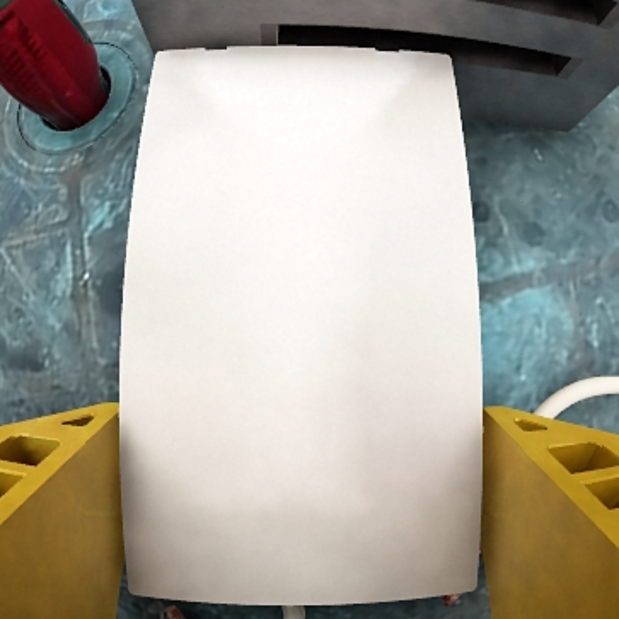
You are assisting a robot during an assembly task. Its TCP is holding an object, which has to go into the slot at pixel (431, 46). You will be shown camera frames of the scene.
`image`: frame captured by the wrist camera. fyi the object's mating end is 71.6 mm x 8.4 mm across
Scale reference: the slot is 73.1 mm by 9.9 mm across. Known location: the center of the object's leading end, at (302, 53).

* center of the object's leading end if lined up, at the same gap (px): (431, 46)

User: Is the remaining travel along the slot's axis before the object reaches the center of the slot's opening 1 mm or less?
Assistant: yes
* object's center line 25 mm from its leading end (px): (301, 140)
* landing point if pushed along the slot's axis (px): (302, 53)
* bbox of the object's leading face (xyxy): [155, 50, 449, 69]

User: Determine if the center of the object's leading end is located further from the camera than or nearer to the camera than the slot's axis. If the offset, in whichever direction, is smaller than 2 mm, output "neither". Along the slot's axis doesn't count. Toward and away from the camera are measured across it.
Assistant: neither

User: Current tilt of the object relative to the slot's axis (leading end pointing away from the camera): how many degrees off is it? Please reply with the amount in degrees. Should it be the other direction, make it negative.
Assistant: 1
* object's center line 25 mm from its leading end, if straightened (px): (300, 142)
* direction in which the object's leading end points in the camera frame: [-0.01, -0.98, 0.20]

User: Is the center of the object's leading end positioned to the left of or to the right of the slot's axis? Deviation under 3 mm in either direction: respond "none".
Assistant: left

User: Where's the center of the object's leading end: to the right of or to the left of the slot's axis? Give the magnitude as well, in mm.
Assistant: 31 mm left

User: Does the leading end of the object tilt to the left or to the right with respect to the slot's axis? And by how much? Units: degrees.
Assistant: 1° left
